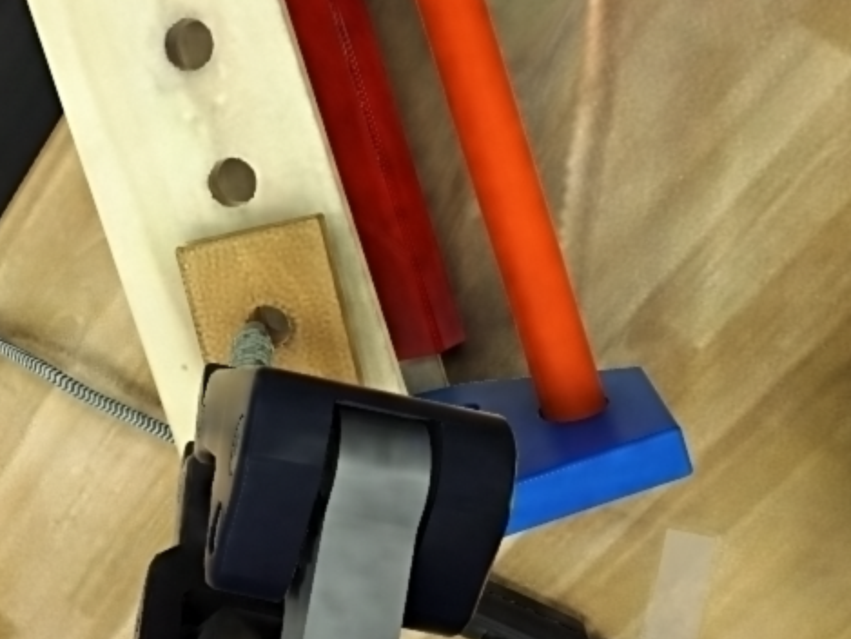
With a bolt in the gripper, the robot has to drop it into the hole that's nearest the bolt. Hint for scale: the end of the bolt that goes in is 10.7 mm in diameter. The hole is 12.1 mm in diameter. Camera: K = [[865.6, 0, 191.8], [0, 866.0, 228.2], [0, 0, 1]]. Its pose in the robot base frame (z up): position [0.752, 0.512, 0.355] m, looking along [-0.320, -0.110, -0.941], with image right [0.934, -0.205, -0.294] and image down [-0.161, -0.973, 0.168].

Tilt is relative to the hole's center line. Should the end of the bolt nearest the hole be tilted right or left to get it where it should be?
right
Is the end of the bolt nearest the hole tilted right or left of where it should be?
left
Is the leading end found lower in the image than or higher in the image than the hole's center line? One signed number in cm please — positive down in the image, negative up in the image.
-0.08
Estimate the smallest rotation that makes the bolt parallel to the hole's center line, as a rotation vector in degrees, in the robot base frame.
[-15, -7, 0]
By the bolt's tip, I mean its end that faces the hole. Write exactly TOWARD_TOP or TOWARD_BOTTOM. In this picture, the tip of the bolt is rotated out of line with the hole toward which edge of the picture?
TOWARD_TOP
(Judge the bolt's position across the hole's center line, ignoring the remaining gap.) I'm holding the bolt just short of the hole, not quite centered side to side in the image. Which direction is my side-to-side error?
Leftward.
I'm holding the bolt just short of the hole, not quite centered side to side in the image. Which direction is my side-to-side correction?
Rightward.
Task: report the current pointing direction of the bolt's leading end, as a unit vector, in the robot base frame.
[-0.11, 0.25, -0.96]
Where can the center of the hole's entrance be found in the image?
(267, 328)
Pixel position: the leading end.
(254, 332)
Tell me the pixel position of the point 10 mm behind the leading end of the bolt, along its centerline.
(252, 352)
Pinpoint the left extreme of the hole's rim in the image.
(245, 326)
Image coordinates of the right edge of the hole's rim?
(289, 330)
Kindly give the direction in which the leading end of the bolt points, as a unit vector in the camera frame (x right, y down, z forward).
[0.13, -0.39, 0.91]
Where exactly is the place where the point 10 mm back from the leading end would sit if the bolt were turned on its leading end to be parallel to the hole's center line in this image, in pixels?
(245, 343)
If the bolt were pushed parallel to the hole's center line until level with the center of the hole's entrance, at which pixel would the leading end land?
(260, 324)
